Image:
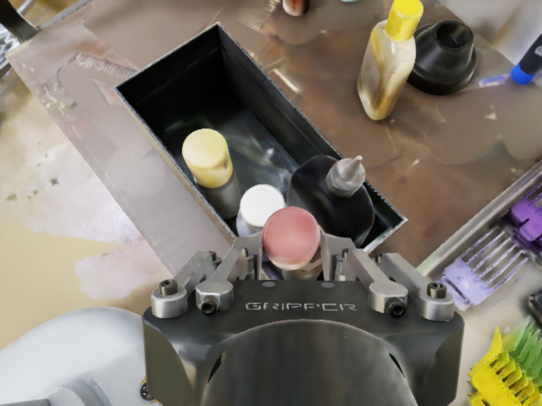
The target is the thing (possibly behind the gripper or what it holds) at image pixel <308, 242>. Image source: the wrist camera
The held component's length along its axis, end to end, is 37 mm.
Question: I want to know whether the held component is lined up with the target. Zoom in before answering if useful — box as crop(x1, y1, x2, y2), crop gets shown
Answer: crop(230, 170, 350, 290)
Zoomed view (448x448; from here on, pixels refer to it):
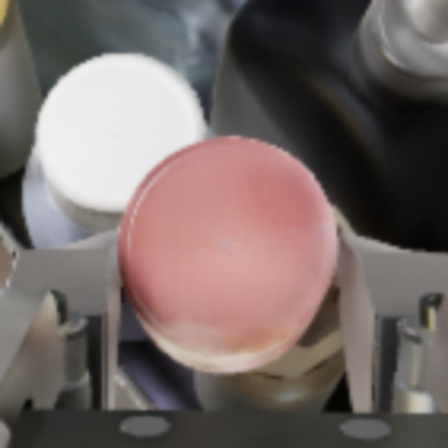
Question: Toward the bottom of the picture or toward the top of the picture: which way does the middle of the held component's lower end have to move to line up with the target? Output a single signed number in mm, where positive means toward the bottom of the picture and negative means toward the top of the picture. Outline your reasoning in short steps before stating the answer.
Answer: Bottom at (226, 276), target at (292, 269)
Gap along the axis ≈ 6.0 mm
Pushed straight on, it lands at (225, 284)
Its miss has a component of 15.1 px toward the bottom of the picture
Scale that way ≈ 5.87 px/mm
Offset = 15.1 / 5.87 = 2.6 mm
=> -2.6
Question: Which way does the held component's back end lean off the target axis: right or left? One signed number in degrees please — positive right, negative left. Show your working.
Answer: Bottom at (226, 276)
30 mm back along its center line: (232, 248)
If it were straight, that would be at (232, 230)
The difference has a component of 0.0 px right
At about 7.0 px/mm, that's 0.0 / 7.0 = 0.0 mm
Its back end leans asin(0.0 / 30) = 0° that way
=> 0
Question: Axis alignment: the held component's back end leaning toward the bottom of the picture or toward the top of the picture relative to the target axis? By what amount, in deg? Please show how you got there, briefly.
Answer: Bottom at (226, 276)
30 mm back along its center line: (232, 248)
If it were straight, that would be at (232, 230)
The difference has a component of 17.6 px toward the bottom of the picture
At about 6.76 px/mm, that's 17.6 / 6.76 = 2.6 mm
Its back end leans asin(2.6 / 30) = 5° that way, so its bottom points toward the top of the picture
=> Down, 5 degrees
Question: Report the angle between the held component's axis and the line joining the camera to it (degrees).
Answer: 8 degrees
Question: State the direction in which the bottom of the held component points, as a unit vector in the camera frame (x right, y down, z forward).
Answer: [0.02, 0.23, 0.97]
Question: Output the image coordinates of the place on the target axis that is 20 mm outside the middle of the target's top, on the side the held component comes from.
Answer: (301, 240)
